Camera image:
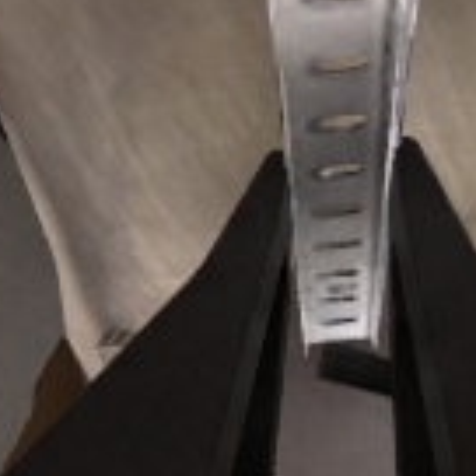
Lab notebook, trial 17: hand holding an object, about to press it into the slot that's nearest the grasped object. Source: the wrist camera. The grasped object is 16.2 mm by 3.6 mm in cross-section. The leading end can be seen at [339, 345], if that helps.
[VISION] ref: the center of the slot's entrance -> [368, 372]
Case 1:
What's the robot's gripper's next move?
Tilt the object's tail end 2° toward the viewer, pivoting on its leading end. Twist it 21° clockwise, as seen from its tail end. Move the object 7 mm to the right. Then guide it straight in.
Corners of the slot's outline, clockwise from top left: [330, 345], [414, 366], [406, 400], [321, 377]
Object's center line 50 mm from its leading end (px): [340, 254]
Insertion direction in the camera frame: [0.04, 0.38, 0.92]
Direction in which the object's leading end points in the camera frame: [0.06, 0.42, 0.91]
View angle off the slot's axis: 15°
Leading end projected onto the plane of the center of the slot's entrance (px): [338, 364]
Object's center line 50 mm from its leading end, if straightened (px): [345, 265]
